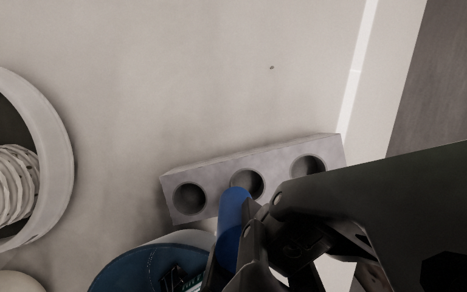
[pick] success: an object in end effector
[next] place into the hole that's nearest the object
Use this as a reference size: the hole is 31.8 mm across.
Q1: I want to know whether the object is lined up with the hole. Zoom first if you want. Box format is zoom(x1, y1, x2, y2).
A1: zoom(190, 130, 310, 250)
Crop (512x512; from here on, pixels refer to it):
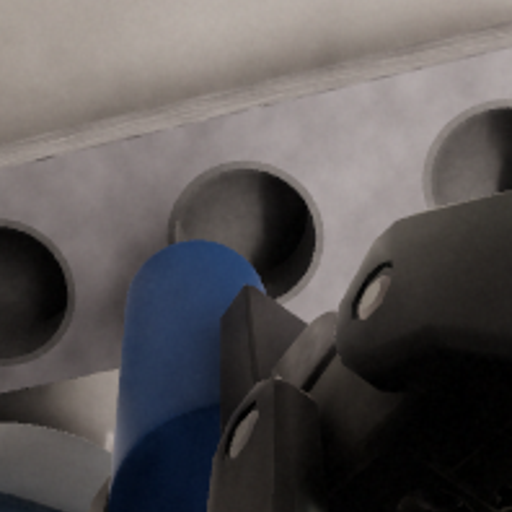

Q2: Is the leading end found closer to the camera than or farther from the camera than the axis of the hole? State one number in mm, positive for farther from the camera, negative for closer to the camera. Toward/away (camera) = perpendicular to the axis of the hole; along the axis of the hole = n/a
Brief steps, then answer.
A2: Leading end at (195, 307), hole at (245, 237)
Gap along the axis ≈ 12.9 mm
Pushed straight in, it lands at (198, 282)
Its miss has a component of 46.1 px farther from the camera
Scale that way ≈ 4.26 px/mm
Offset = 46.1 / 4.26 = 10.8 mm
Answer: 10.8

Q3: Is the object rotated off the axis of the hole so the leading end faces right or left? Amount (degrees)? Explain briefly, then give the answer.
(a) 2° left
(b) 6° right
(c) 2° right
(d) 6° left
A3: Leading end at (195, 307)
30 mm back along its center line: (206, 385)
If it were straight, that would be at (188, 385)
The difference has a component of 18.0 px right
At about 5.92 px/mm, that's 18.0 / 5.92 = 3.0 mm
Its tail end leans asin(3.0 / 30) = 6° that way, so its leading end points left
Answer: d

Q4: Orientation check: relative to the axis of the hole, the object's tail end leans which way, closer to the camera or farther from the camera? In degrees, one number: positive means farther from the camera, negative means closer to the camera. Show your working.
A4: If it were straight, the object would be seen about 25° from end-on
It's seen about 25° from end-on
Its tail end leans 25 - 25 = 0°
Answer: 0

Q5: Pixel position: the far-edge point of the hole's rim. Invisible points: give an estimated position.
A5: (243, 305)

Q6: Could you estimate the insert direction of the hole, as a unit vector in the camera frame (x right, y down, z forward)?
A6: [0.05, -0.10, 0.99]

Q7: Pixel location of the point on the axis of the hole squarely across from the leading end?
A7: (246, 258)

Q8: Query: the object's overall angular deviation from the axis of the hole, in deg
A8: 6°
